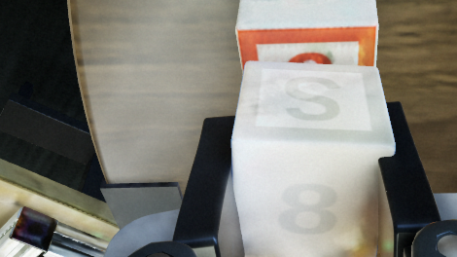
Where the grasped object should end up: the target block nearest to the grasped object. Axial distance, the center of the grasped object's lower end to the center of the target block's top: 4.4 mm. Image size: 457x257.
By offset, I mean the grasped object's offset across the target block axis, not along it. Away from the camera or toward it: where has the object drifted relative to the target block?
Away from it
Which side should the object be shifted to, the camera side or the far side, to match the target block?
The camera side, 7.6 mm.
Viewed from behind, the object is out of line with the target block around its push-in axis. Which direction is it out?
Clockwise
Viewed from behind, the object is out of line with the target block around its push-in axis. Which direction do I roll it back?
Counterclockwise
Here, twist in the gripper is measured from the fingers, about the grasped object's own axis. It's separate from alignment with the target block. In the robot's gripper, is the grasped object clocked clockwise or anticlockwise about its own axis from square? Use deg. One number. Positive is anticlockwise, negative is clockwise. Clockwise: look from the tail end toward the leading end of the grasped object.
-7.9
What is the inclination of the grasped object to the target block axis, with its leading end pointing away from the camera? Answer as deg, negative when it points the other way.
14.1
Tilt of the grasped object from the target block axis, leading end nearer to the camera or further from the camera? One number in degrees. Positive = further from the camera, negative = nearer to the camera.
14.1
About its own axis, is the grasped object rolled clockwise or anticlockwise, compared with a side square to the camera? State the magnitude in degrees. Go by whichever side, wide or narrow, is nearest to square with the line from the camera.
4.5 deg clockwise
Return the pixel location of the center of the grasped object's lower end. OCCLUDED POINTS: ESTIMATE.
x=307, y=119
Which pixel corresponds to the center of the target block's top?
x=309, y=81
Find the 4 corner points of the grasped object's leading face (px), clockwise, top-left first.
x=244, y=58, x=378, y=64, x=363, y=172, x=244, y=167
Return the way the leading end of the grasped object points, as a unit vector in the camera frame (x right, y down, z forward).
[0.00, -0.55, 0.84]
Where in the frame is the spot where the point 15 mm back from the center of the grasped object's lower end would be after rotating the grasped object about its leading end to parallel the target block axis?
x=308, y=170
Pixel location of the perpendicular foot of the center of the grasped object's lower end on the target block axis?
x=309, y=94
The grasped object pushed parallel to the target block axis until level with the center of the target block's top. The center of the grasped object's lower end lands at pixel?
x=307, y=105
